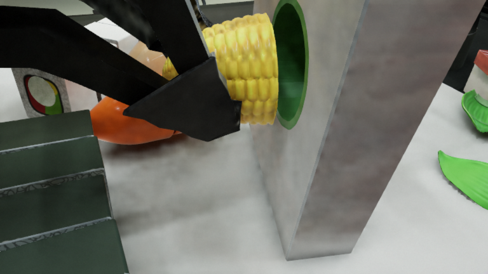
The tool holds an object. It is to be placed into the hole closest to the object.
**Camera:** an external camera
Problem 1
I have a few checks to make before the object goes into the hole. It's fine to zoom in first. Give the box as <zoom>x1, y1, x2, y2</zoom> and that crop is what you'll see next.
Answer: <zoom>150, 0, 360, 210</zoom>
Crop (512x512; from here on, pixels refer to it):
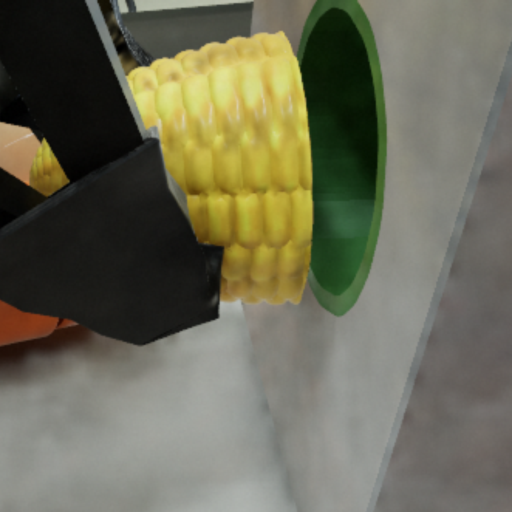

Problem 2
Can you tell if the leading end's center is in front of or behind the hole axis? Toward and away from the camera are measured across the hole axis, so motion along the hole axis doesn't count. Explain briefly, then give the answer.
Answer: Leading end at (287, 167), hole at (329, 152)
Gap along the axis ≈ 5.4 mm
Pushed straight in, it lands at (322, 166)
Its miss has a component of 7.1 px away from the viewer
Scale that way ≈ 1.92 px/mm
Offset = 7.1 / 1.92 = 3.7 mm
Answer: behind

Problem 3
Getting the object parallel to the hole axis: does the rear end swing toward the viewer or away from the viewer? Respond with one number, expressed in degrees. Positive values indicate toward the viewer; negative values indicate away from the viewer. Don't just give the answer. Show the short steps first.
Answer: If it were straight, the object would be seen about 76° from end-on
It's seen about 81° from end-on
Its rear end leans 81 - 76 = 5° away from the viewer, so its leading end points toward the viewer
Answer: 5

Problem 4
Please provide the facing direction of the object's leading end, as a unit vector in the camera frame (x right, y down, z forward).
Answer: [0.99, -0.09, 0.09]

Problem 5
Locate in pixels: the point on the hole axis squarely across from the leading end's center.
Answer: (293, 153)
